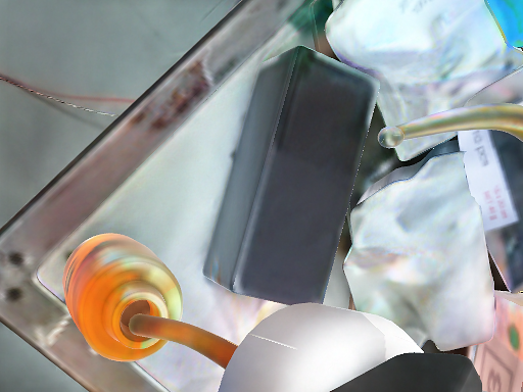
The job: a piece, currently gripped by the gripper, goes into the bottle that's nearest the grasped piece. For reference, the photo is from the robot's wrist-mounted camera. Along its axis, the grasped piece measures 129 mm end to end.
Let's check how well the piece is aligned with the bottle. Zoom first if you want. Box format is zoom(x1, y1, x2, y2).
zoom(50, 270, 170, 390)
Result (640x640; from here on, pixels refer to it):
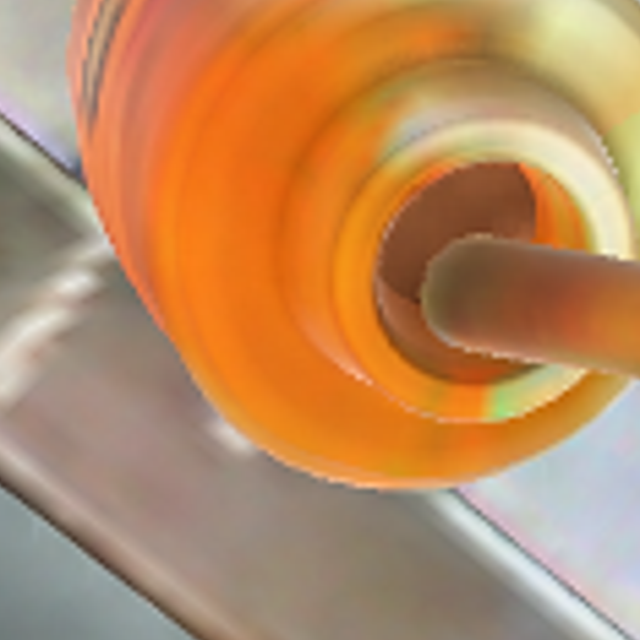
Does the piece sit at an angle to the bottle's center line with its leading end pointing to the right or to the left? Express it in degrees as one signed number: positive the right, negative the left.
-10.1
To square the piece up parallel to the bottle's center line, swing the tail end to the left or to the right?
Left
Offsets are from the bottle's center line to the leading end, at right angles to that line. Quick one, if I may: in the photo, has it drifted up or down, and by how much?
Up, 3 mm
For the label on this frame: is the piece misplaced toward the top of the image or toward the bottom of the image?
Top
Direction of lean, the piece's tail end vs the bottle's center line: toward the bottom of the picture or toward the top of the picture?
Up
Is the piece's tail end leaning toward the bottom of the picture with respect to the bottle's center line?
No
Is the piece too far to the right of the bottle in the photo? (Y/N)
N
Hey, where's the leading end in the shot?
(471, 289)
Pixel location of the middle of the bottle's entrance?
(488, 271)
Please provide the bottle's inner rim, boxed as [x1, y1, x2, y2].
[377, 161, 595, 380]
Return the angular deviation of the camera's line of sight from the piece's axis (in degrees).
21.7
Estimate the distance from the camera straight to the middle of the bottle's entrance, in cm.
20.0 cm
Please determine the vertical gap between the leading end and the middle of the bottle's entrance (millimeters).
18
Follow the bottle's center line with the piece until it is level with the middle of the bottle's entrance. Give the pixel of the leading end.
(426, 226)
